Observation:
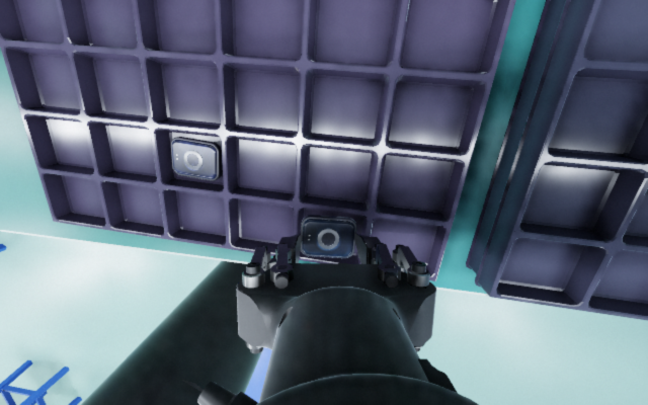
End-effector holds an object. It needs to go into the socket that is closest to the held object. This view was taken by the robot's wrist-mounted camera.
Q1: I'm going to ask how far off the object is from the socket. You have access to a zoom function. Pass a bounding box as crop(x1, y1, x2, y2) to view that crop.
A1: crop(250, 180, 400, 330)
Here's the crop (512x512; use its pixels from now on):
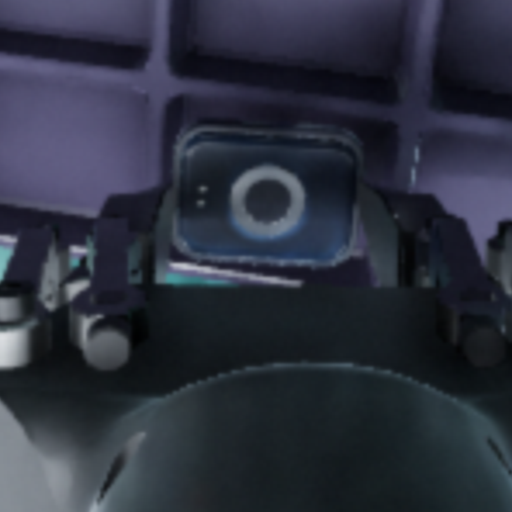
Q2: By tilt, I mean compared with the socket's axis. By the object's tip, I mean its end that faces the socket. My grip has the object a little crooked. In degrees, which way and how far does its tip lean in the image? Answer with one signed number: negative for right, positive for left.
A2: 8°
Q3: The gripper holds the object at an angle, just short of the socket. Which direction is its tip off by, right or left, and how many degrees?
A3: Left, 8 degrees
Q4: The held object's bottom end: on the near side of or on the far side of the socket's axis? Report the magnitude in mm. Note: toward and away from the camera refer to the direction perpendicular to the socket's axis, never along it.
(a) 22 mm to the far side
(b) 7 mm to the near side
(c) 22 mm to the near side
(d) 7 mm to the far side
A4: b
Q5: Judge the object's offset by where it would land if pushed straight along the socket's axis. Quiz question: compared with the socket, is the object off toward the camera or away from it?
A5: Toward it
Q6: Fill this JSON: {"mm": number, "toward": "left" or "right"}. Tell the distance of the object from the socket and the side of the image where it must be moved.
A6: {"mm": 3, "toward": "right"}
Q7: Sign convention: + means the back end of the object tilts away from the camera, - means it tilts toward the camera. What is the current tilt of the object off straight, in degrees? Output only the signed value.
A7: -8
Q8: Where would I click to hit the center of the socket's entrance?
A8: [272, 196]
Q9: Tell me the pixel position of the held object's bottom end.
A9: [266, 187]
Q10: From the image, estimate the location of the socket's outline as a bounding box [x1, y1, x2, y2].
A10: [154, 90, 404, 297]
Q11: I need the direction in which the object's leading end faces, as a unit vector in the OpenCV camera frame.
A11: [-0.02, -0.22, 0.98]
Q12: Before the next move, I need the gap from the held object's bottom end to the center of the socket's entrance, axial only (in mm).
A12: 10
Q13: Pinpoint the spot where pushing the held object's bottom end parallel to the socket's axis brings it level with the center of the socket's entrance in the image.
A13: [270, 172]
